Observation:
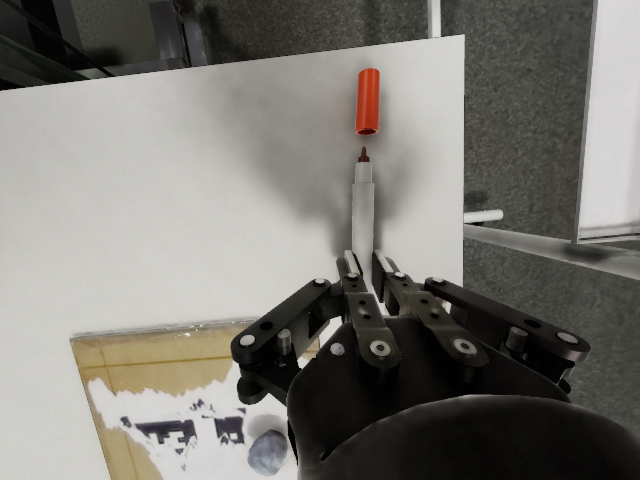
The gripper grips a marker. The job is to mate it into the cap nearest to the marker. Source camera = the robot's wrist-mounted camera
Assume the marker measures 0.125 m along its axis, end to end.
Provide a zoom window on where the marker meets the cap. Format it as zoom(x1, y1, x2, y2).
zoom(310, 110, 410, 210)
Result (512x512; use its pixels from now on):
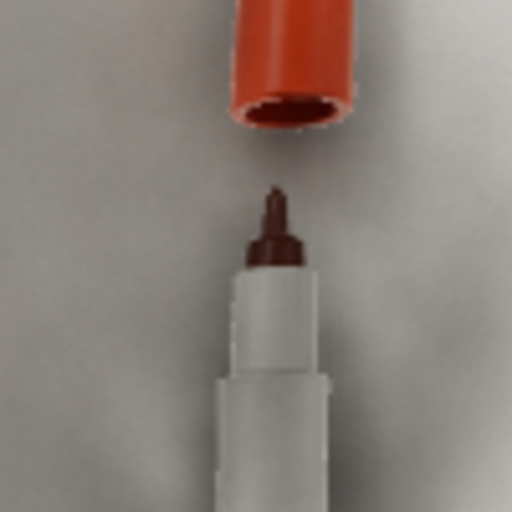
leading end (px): (276,182)
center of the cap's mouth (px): (290,113)
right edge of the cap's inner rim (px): (336,111)
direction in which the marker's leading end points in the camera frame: [-0.01, -0.99, -0.12]
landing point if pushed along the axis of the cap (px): (278,113)
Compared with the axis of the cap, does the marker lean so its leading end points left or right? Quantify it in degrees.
left, 1°
